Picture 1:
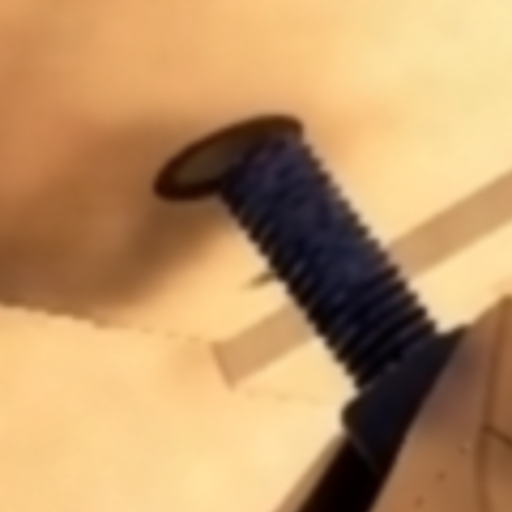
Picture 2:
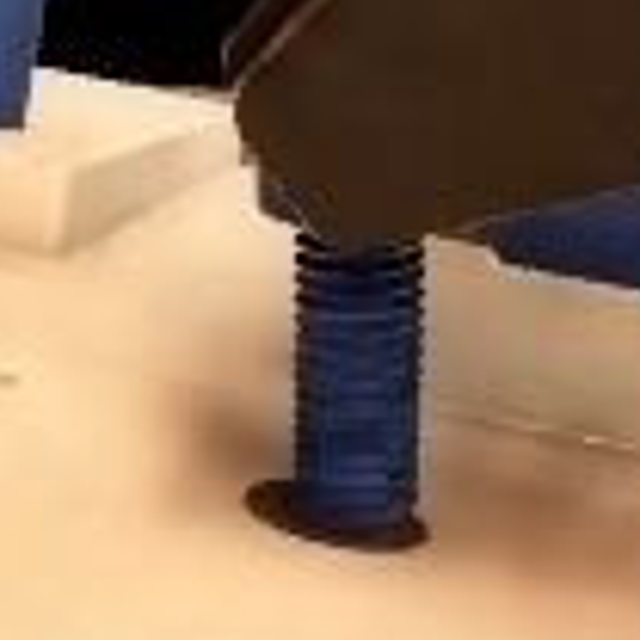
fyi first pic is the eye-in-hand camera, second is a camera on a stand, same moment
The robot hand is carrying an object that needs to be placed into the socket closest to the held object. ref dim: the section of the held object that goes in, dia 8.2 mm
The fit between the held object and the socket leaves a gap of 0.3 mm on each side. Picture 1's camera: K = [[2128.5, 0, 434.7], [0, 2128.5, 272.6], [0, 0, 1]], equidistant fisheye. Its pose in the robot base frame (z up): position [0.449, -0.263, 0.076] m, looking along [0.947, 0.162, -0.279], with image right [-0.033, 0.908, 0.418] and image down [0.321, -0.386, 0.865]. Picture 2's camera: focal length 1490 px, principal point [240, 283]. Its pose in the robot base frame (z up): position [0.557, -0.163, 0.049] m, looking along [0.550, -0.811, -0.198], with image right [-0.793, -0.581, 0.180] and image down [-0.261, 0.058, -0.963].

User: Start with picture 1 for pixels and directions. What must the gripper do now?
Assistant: Tilt the object's rear end 10° to the left and 6° toward the viewer, pivoting on its leading end. Shift the object 2 mm to the left and 2 mm away from the viewer. Then slide it straight in.

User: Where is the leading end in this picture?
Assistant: [257, 160]

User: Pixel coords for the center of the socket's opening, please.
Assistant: [229, 159]

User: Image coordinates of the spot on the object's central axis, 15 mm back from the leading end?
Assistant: [367, 318]

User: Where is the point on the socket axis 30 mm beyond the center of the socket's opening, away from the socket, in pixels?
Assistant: [387, 503]

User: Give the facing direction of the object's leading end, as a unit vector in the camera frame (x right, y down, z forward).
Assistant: [-0.57, -0.80, 0.16]

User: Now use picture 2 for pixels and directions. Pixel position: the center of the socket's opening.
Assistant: [335, 513]

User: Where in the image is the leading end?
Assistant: [354, 503]

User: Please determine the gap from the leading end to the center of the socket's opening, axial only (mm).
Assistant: 2

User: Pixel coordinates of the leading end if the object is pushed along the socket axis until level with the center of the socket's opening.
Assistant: [349, 529]

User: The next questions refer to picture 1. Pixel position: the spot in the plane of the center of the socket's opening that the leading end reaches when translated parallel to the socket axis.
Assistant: [248, 140]
